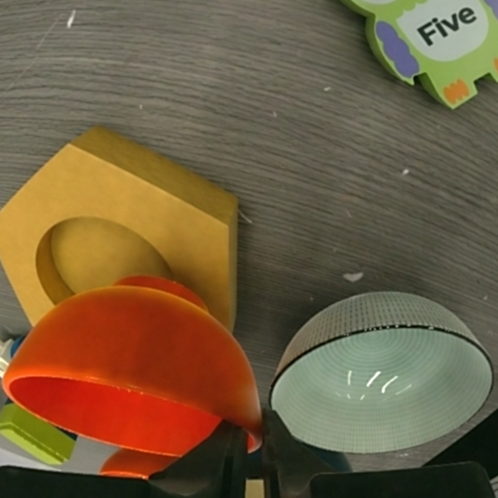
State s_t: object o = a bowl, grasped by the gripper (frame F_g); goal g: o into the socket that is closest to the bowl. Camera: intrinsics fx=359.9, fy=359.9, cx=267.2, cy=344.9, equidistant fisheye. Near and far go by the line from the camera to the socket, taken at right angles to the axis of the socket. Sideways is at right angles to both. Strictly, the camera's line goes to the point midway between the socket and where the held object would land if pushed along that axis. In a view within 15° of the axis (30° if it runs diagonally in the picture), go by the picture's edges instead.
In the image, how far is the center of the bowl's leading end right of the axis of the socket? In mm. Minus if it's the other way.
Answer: 29.1
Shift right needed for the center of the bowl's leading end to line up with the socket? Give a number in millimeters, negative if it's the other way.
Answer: -29.1
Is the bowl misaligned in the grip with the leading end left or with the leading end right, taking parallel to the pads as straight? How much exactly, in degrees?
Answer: 5.0° right
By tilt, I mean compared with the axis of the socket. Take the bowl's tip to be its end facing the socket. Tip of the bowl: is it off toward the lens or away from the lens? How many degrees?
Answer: Toward the lens, 10.5°
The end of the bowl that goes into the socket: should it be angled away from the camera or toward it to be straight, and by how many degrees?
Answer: Away from the camera, 10.5°
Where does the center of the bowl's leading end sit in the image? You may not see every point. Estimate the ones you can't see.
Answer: (157, 307)
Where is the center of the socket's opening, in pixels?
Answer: (102, 286)
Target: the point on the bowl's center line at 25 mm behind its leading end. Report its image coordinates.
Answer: (145, 354)
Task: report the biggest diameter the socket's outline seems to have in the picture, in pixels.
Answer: 155
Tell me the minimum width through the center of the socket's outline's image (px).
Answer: 109
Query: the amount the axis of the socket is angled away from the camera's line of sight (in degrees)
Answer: 48.5
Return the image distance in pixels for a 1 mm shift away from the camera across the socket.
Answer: 1.3
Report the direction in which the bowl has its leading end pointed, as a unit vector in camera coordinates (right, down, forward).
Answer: [0.07, -0.88, 0.47]
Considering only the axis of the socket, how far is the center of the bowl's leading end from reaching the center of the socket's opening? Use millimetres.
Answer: 5.4 mm
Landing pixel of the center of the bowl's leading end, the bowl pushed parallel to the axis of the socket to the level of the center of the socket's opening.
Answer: (160, 300)
